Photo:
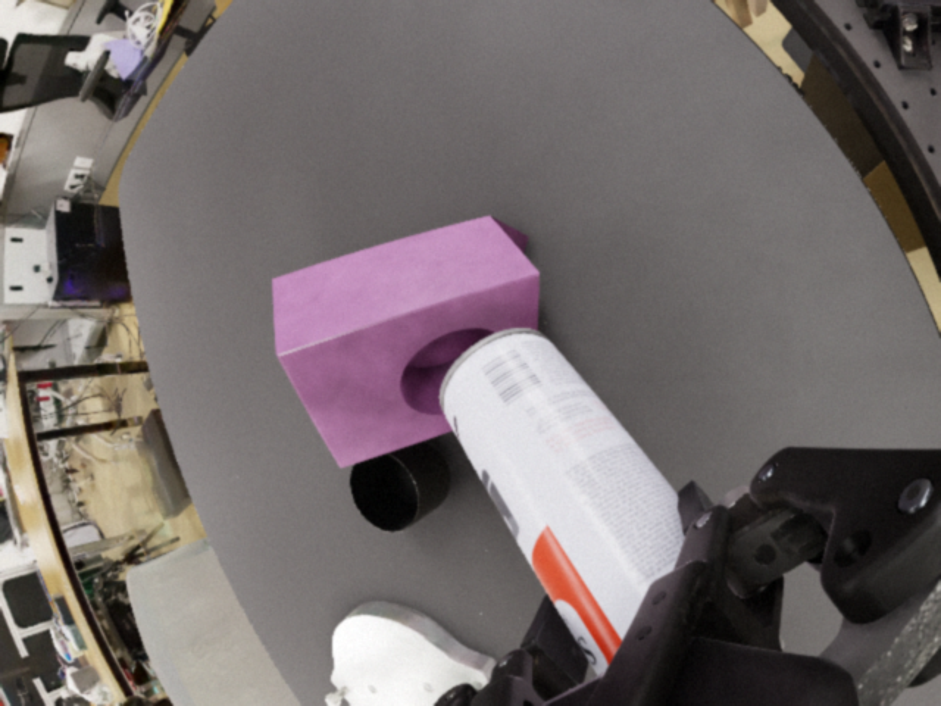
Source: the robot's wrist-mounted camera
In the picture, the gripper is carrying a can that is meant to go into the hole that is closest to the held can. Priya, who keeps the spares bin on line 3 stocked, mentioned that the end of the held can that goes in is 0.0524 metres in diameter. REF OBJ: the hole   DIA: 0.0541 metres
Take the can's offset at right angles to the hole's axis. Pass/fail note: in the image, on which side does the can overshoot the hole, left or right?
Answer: Right

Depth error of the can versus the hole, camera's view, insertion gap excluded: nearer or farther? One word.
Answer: nearer

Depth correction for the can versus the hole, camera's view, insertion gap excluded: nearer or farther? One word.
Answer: farther

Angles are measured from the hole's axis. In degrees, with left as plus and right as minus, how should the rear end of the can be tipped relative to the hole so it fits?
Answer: +5°

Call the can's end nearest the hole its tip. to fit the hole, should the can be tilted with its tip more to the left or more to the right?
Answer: right

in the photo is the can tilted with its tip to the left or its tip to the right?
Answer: left
